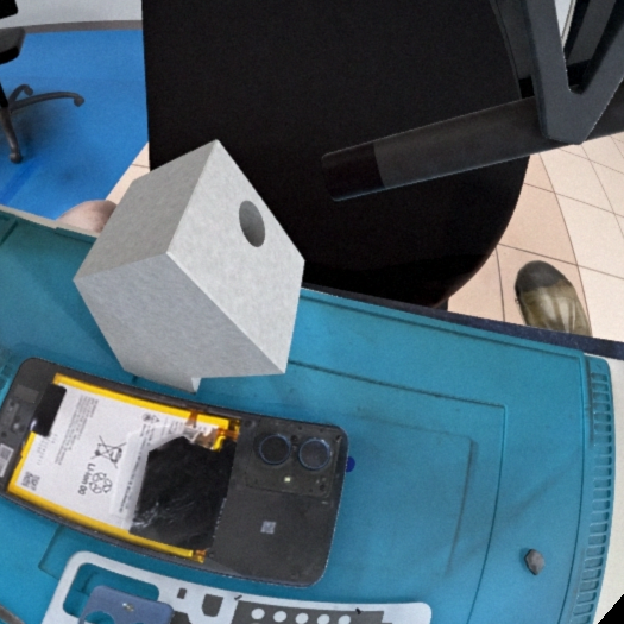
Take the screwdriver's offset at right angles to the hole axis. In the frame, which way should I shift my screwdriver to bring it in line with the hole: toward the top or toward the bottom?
bottom
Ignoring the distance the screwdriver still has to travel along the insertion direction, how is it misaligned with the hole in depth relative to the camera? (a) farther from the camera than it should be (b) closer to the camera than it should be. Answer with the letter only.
a
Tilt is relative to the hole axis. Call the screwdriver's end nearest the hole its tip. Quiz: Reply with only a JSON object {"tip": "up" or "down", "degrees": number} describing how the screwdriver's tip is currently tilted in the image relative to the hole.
{"tip": "up", "degrees": 4}
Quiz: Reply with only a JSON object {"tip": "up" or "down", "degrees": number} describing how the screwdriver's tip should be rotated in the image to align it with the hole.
{"tip": "down", "degrees": 4}
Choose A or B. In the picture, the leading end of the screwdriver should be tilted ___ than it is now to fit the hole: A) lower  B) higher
A
